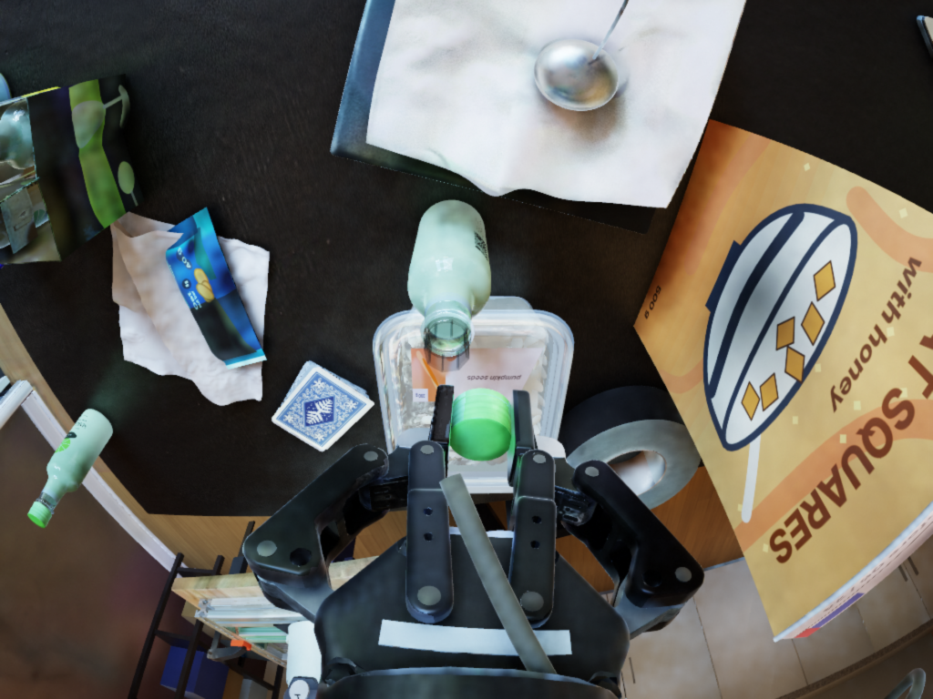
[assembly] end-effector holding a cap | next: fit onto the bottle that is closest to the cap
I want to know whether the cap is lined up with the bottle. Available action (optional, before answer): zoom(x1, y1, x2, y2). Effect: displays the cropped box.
zoom(410, 300, 610, 500)
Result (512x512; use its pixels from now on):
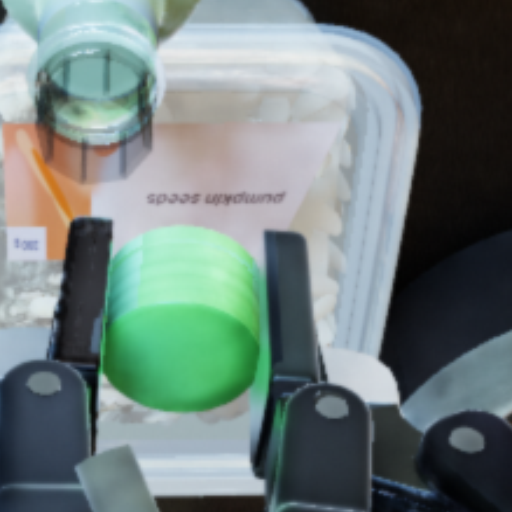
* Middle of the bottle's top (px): (94, 139)
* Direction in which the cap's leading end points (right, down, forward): [0.06, -0.58, 0.81]
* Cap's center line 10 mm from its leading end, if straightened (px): (186, 326)
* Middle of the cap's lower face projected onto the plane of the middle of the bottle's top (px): (179, 201)

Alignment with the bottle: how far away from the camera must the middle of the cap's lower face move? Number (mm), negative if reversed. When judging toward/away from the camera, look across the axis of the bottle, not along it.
-14.0

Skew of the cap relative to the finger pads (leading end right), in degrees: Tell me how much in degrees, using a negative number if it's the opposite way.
1

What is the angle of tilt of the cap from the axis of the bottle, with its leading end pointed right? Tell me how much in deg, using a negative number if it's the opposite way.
4

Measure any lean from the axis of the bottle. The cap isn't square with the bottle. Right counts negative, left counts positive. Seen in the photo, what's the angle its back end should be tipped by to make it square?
-4°
